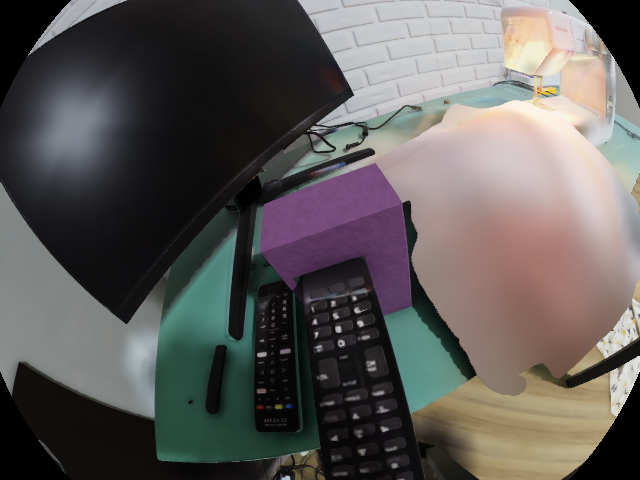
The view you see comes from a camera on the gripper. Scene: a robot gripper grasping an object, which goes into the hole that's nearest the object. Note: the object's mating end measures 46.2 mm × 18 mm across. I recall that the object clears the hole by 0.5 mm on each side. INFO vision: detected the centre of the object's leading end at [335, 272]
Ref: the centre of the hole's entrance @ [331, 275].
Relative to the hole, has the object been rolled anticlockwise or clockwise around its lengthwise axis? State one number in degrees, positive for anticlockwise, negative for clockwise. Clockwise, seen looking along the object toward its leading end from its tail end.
-1

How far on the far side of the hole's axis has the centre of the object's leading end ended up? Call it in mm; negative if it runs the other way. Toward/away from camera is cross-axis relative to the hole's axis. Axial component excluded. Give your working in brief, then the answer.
Leading end at [335, 272], hole at [331, 275]
Gap along the axis ≈ 0.1 mm
Pushed straight in, it lands at [335, 272]
Its miss has a component of 2.0 px nearer to the camera
Scale that way ≈ 0.85 px/mm
Offset = 2.0 / 0.85 = 2.4 mm
=> -2.4

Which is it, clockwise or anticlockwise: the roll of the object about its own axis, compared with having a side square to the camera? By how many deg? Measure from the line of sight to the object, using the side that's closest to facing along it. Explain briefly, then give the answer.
Across its leading end, its midline runs from [307, 280] to [363, 263]
Square to the camera, that would run from [306, 278] to [364, 266]
So it's rolled about 9° anticlockwise
=> Anticlockwise, 9 degrees
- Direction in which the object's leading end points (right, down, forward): [-0.12, -0.69, 0.71]
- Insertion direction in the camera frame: [-0.12, -0.69, 0.72]
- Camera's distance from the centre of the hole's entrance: 17.0 cm
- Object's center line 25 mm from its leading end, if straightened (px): [341, 302]
